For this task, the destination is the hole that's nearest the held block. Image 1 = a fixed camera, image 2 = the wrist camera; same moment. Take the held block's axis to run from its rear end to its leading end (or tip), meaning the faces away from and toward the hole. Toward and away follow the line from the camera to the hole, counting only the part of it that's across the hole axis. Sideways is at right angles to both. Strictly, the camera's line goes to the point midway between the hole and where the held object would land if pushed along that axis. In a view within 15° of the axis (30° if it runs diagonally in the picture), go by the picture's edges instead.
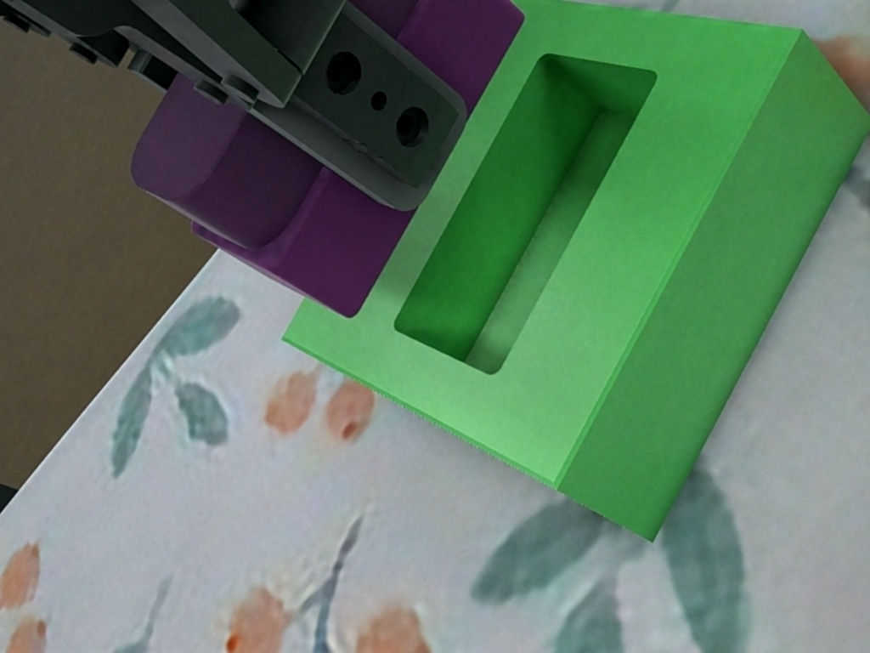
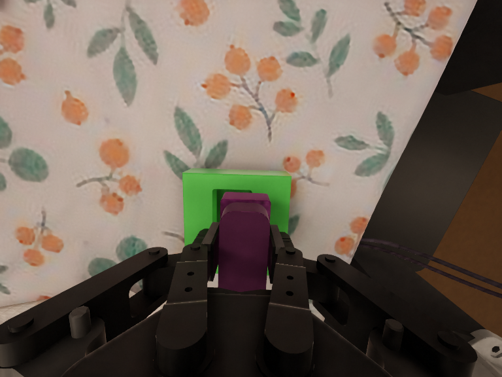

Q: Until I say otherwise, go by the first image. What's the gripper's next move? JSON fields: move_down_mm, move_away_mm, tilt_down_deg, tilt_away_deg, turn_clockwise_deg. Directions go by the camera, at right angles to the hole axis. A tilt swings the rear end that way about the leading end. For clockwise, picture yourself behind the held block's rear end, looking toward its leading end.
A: {"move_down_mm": -6.6, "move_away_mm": -10.4, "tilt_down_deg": 0, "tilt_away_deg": -1, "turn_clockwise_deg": -1}
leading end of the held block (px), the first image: [392, 150]
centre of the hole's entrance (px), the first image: [520, 205]
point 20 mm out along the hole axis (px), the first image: [455, 154]
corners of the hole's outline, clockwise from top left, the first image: [542, 52], [661, 71], [495, 378], [390, 328]
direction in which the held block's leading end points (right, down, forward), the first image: [0.64, 0.41, 0.65]
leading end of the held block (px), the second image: [244, 234]
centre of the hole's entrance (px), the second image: [231, 226]
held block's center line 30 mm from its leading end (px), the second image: [243, 255]
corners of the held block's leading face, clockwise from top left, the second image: [223, 191], [268, 193], [263, 274], [222, 272]
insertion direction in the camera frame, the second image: [0.01, -0.20, 0.98]
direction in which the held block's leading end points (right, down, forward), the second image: [-0.01, -0.21, 0.98]
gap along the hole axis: 24.2 mm
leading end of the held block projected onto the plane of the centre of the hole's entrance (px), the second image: [245, 222]
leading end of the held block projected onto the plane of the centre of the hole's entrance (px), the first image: [471, 210]
